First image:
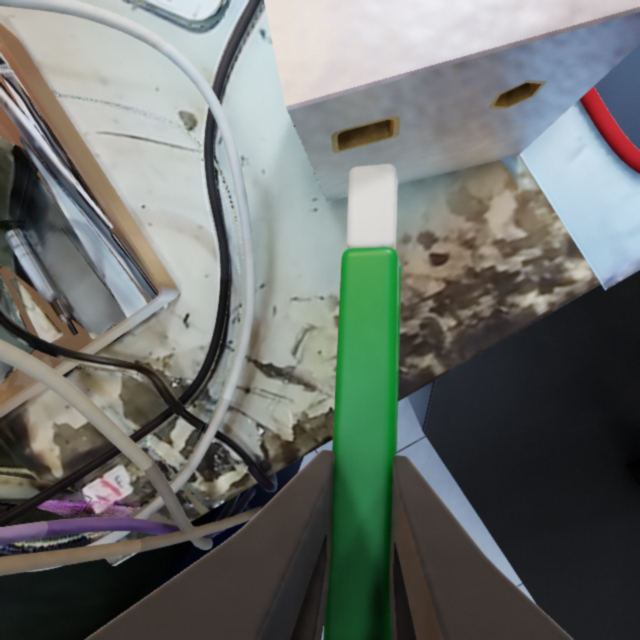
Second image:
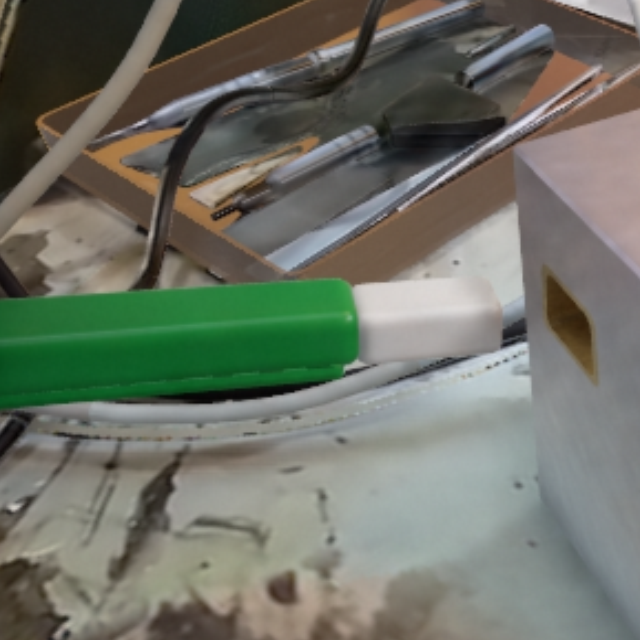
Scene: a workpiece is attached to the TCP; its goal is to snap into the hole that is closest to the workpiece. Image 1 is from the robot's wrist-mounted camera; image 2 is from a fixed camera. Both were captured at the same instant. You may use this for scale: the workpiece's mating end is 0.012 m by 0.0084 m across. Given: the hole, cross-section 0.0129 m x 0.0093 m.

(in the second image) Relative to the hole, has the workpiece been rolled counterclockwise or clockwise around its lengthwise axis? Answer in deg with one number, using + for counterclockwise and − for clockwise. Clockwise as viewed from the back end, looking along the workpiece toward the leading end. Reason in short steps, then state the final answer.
Across its leading end, its midline runs from (495, 337) to (496, 288)
Matched to the hole, that would run from (494, 335) to (497, 290)
So it's rolled about 8° counterclockwise
Answer: 8
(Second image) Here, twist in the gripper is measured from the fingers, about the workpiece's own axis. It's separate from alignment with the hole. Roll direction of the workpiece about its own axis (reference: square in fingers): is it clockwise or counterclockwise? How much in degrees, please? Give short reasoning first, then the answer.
Across its leading end, its midline runs from (495, 337) to (496, 288)
Square in the fingers, that would run from (494, 335) to (497, 290)
So it's rolled about 8° counterclockwise
Answer: 8° counterclockwise
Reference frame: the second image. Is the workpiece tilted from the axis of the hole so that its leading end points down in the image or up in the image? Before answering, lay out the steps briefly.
Leading end at (496, 313)
50 mm back along its center line: (58, 347)
If it were straight, that would be at (77, 457)
The difference has a component of 112.1 px up in the image
At about 9.07 px/mm, that's 112.1 / 9.07 = 12.4 mm
Its back end leans asin(12.4 / 50) = 14° that way, so its leading end points down in the image
Answer: down
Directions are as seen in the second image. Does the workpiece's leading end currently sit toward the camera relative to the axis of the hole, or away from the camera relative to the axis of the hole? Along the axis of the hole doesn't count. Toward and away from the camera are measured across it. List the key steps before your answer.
The second image: leading end at (496, 313), hole at (568, 322)
The first image: leading end at (373, 170), hole at (365, 135)
Let g be the gap along the axis, d the offset away from the second image's camera, and s the offset downward in the second image
s ≈ -4.1 mm
In the second image it looks 8.0 mm out along the axis: 0.94 g + 0.34 d + 0.01 s = 8.0
In the first image it looks 0.3 mm across the axis (right is positive): -0.8 d + 0.59 s = 0.3
Solving: g = 9.8 mm, d = -3.4 mm
Answer: toward
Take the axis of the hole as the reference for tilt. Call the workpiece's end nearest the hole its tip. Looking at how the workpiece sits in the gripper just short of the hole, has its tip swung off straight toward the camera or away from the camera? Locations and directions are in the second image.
Its tip has swung 5° toward the camera.
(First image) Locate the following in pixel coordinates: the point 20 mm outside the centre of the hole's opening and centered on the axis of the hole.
(382, 224)
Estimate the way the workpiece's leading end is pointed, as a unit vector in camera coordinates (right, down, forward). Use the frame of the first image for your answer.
[0.04, -1.00, 0.06]
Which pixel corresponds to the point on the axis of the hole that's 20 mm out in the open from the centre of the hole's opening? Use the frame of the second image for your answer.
(424, 373)
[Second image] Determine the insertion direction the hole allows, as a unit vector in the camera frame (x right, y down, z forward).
[0.89, -0.32, 0.33]
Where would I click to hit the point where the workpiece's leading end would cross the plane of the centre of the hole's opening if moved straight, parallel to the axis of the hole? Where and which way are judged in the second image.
(566, 289)
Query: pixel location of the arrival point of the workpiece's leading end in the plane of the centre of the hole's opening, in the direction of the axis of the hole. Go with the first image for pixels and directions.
(364, 124)
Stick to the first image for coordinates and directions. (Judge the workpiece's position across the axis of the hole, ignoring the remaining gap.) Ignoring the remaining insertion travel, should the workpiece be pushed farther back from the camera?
Yes.
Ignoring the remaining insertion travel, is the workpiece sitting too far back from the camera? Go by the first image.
No.
